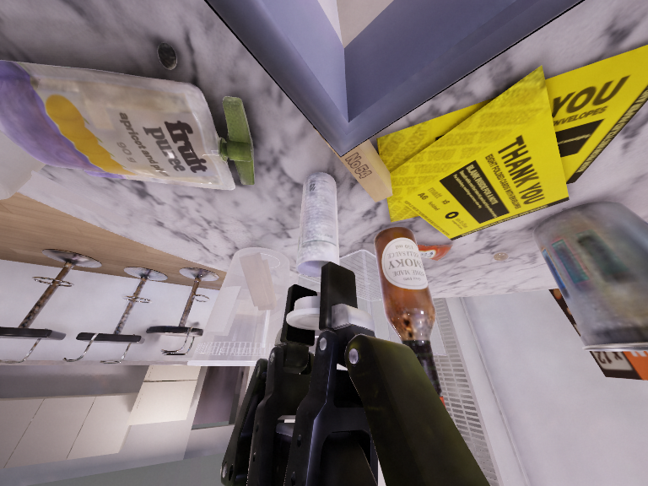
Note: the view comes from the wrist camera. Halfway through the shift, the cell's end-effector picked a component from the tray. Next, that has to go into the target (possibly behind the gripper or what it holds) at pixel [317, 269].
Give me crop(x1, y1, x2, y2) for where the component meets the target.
crop(260, 240, 360, 340)
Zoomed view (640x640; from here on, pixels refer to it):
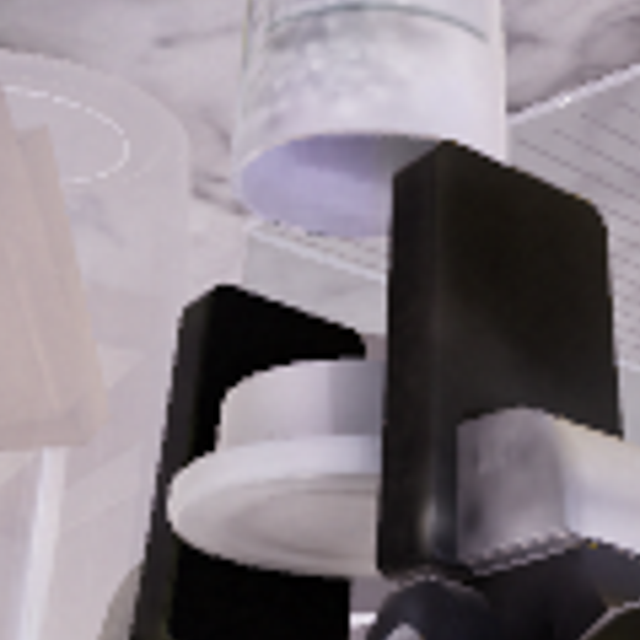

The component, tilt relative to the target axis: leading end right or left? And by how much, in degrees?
Right, 0.3 deg

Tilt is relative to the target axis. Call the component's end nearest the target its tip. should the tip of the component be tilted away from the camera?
no

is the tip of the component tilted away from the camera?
yes

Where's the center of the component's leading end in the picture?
(363,414)

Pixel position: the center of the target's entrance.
(369,189)

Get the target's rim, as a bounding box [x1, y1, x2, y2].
[239, 131, 500, 236]

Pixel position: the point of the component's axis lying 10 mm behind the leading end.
(360,521)

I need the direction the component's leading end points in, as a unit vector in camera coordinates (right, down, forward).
[0.01, -0.80, 0.61]

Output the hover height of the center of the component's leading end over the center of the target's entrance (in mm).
24 mm

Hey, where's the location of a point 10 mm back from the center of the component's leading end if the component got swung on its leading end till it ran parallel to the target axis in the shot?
(361,524)

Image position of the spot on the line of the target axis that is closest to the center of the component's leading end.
(363,416)

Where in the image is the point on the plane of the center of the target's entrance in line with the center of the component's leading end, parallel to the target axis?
(369,186)
